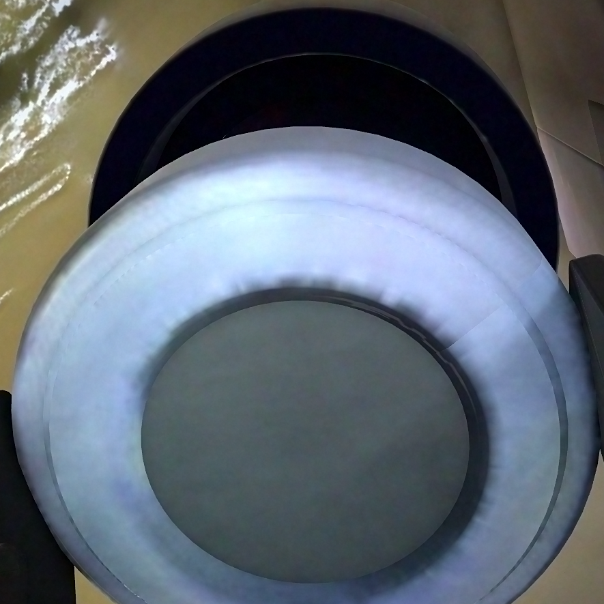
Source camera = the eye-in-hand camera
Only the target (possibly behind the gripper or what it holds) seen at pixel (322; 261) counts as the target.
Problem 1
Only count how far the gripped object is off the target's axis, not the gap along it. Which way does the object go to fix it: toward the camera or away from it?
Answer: Toward the camera, 4.5 mm.
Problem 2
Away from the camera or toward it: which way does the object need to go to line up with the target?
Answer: toward
